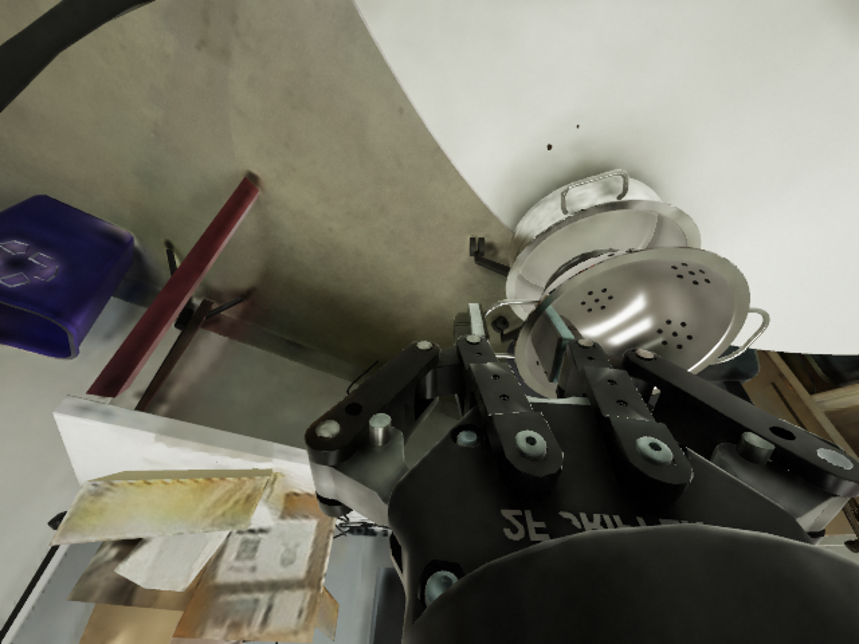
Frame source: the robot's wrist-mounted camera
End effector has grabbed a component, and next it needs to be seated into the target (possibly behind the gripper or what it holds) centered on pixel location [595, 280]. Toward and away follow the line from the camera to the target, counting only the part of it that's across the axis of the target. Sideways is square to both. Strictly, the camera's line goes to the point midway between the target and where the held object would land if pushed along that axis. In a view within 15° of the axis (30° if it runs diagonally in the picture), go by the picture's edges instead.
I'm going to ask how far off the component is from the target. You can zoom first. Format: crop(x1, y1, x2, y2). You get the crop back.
crop(400, 160, 750, 510)
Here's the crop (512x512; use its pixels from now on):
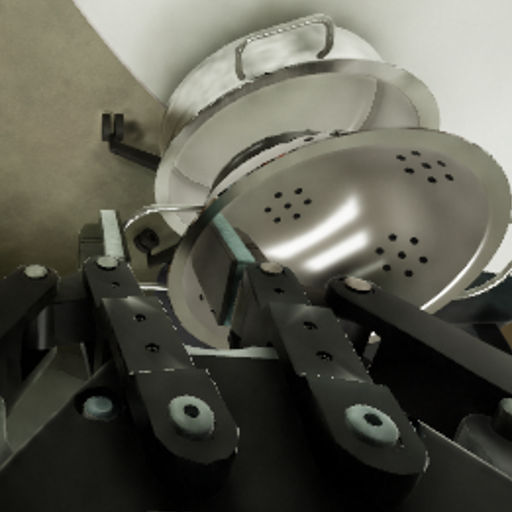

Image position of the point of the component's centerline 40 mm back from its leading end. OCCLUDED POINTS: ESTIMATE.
(326, 267)

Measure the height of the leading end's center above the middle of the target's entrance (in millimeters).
7.6 mm

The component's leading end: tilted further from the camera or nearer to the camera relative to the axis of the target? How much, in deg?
further, 8 degrees

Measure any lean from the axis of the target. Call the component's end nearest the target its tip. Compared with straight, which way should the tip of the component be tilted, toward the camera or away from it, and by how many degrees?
Toward the camera, 8°

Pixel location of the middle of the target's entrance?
(285, 176)

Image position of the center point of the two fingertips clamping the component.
(154, 237)

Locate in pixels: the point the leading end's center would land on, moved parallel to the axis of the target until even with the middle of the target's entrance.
(275, 181)

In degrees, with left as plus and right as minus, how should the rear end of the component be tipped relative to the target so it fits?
+7°

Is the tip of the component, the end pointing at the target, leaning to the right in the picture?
No

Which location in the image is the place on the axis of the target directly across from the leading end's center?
(291, 190)

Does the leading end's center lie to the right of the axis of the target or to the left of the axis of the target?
left

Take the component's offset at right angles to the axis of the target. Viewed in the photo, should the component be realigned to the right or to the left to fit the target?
Right

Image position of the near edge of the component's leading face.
(257, 140)

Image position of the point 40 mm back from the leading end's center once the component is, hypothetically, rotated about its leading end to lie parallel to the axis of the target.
(314, 282)

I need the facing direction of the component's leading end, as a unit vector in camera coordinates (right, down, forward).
[0.02, -0.65, 0.76]

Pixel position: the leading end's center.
(280, 194)
